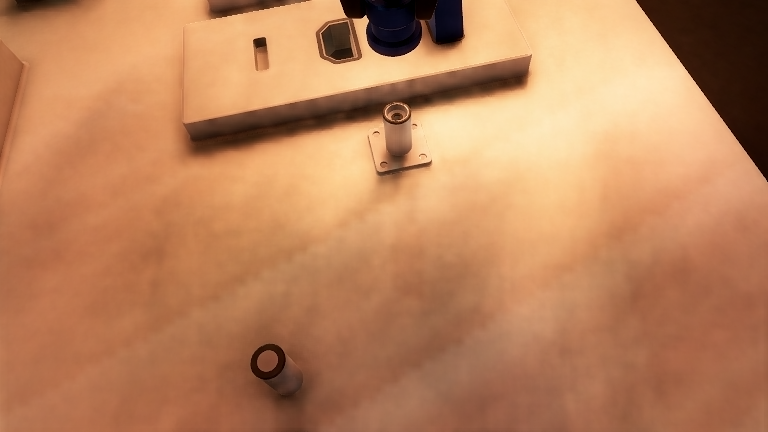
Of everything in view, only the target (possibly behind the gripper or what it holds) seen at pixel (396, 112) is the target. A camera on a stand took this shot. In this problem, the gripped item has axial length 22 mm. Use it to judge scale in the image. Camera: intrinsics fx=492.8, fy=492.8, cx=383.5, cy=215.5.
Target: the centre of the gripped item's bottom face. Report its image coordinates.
[394, 37]
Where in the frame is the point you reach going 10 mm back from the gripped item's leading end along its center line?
[392, 6]
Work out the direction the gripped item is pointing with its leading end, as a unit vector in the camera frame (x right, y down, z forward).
[0.07, 0.43, 0.90]
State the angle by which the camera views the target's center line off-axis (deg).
42 degrees
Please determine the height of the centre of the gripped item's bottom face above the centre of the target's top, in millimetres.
20.0 mm
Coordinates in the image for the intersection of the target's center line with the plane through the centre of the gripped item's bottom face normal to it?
[393, 58]
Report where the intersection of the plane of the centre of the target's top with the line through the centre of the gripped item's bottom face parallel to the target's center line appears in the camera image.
[397, 92]
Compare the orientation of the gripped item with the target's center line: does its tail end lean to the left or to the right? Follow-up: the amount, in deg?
0 degrees
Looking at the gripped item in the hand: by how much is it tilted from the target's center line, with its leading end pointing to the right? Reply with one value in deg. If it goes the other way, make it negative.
0
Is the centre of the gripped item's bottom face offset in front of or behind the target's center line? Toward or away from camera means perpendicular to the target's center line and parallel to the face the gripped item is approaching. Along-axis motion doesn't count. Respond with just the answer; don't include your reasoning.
Behind
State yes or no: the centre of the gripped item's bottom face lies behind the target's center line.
Yes
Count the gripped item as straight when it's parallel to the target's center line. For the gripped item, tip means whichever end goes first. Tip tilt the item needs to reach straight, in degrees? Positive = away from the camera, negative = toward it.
-4°
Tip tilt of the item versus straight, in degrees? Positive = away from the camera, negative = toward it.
+4°
